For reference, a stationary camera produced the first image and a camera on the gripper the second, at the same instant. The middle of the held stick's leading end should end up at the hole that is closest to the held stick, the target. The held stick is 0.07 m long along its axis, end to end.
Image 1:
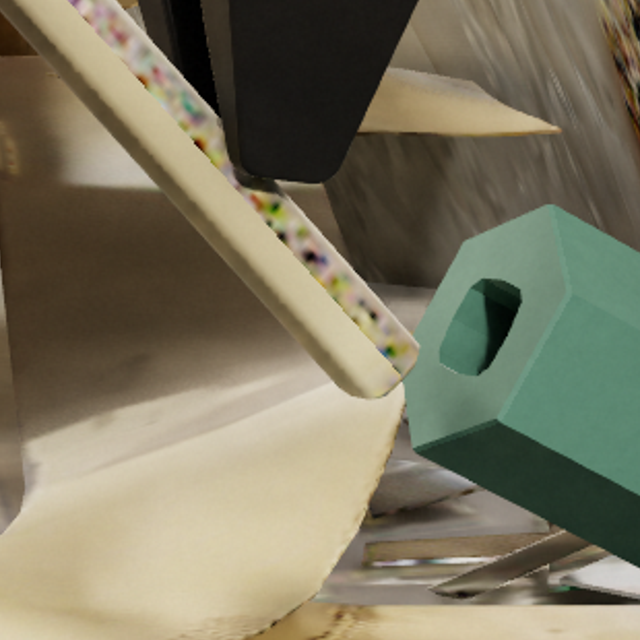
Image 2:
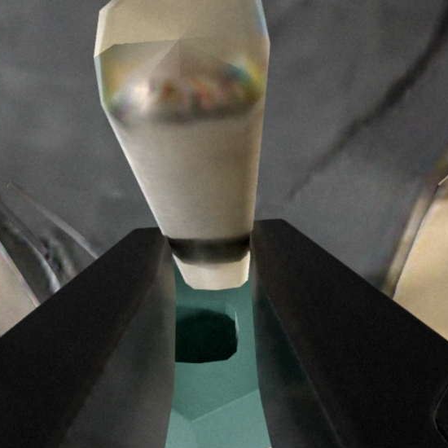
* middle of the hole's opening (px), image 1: (479,326)
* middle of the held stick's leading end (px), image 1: (386,375)
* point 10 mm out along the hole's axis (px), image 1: (406,287)
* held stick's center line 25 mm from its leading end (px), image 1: (244,216)
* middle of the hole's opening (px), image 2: (198,331)
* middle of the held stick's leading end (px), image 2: (216,264)
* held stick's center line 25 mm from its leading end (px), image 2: (209,226)
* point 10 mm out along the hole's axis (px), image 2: (194,304)
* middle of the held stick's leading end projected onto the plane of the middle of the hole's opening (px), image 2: (217,280)
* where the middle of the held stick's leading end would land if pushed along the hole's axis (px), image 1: (428,397)
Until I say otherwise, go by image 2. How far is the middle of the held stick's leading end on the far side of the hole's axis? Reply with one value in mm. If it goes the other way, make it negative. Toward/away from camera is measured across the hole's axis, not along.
9.0
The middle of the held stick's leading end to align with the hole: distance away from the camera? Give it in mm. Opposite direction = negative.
-9.0
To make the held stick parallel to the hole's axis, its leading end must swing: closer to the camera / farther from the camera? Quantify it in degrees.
18.8° closer
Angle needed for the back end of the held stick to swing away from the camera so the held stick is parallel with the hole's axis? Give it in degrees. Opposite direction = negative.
18.8
